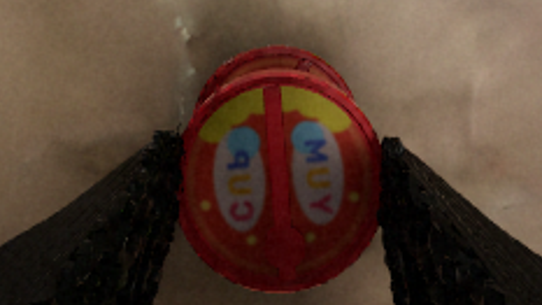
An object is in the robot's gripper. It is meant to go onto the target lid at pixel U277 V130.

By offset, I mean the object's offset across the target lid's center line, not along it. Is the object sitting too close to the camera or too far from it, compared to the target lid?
Too far
